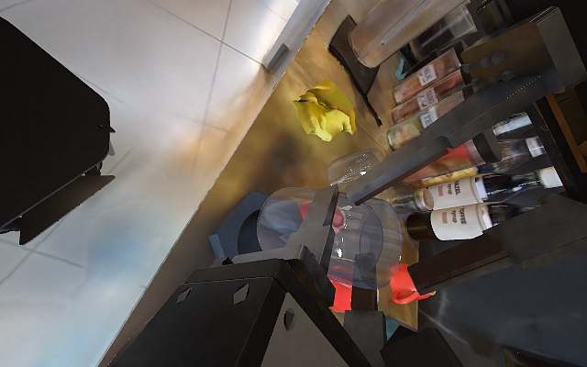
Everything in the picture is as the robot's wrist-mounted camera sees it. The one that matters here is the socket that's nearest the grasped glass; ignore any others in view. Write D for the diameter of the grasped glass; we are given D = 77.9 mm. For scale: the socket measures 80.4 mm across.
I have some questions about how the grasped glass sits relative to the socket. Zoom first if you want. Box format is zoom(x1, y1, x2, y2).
zoom(220, 147, 440, 367)
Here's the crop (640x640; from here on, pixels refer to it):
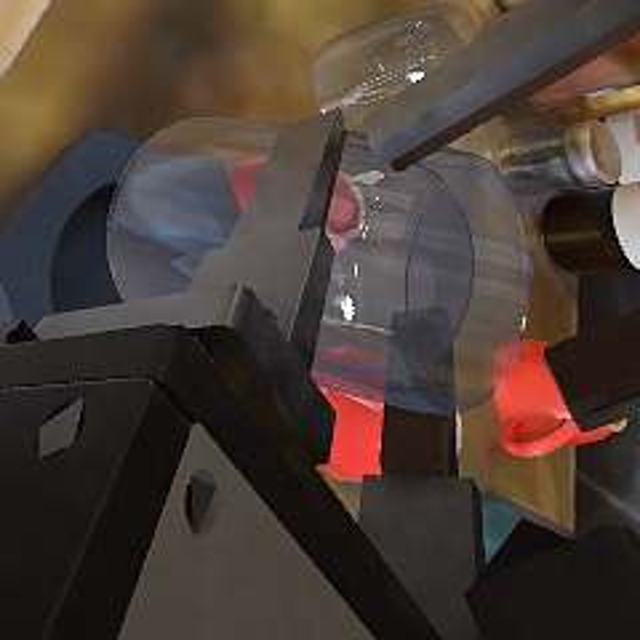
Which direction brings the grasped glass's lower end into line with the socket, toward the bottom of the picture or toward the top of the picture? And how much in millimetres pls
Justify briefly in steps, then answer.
Leading end at (202, 225), socket at (149, 274)
Gap along the axis ≈ 35.5 mm
Pushed straight in, it lands at (156, 234)
Its miss has a component of 39.1 px toward the top of the picture
Scale that way ≈ 2.54 px/mm
Offset = 39.1 / 2.54 = 15.4 mm
Answer: down, 15.4 mm
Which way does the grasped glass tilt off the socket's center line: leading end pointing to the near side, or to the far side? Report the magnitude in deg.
near side, 2°
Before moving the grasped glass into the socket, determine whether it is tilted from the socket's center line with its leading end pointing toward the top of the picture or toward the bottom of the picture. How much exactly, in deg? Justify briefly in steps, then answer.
Leading end at (202, 225)
50 mm back along its center line: (300, 245)
If it were straight, that would be at (292, 207)
The difference has a component of 38.8 px toward the bottom of the picture
At about 3.48 px/mm, that's 38.8 / 3.48 = 11.1 mm
Its rear end leans asin(11.1 / 50) = 13° that way, so its leading end points toward the top of the picture
Answer: up, 13°
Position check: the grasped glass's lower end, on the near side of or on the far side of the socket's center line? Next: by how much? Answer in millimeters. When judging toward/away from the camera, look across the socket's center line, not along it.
far side, 5.2 mm
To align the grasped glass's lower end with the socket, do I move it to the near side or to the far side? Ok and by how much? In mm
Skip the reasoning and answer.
near side, 5.2 mm
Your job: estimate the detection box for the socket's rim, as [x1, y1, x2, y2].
[50, 175, 231, 385]
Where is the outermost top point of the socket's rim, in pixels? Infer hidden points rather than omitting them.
(138, 175)
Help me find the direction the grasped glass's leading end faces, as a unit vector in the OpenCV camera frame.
[-0.60, 0.04, 0.80]
